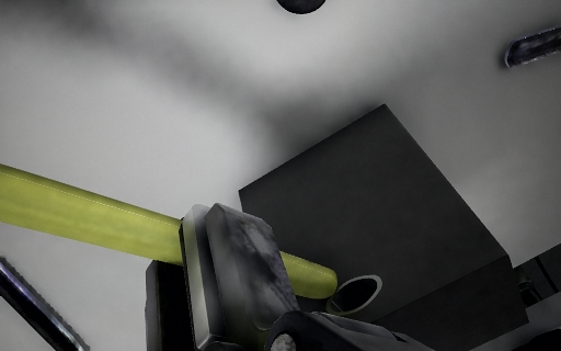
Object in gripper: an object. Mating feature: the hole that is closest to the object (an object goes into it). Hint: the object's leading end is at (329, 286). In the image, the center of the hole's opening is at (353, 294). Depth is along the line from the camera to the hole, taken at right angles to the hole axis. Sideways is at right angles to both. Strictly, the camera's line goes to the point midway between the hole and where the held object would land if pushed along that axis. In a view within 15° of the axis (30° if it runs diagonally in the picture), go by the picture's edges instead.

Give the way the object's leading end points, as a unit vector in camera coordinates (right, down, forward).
[0.76, 0.34, 0.55]
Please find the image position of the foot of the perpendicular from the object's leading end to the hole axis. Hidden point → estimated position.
(351, 292)
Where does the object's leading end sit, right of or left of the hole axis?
Left
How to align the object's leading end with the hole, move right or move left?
Right
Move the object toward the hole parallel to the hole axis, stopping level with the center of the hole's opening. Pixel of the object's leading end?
(331, 289)
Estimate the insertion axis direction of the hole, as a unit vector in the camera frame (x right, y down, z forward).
[0.49, 0.61, 0.63]
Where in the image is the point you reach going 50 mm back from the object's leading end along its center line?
(195, 248)
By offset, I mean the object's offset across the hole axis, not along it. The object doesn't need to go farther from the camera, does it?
No, it doesn't.
